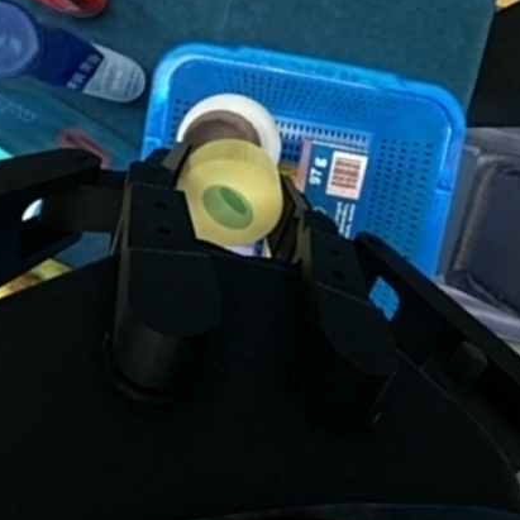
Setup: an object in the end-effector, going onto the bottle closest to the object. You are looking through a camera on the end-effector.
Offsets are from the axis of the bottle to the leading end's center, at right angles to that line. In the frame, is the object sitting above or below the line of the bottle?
Below
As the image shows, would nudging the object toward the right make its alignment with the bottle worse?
Yes
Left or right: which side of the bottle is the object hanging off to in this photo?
right
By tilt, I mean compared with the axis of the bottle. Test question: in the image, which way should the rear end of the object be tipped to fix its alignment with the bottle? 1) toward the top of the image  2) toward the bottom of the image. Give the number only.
1
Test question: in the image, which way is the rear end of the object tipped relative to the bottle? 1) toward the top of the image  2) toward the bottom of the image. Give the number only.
2
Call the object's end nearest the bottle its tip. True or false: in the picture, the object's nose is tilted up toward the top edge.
True
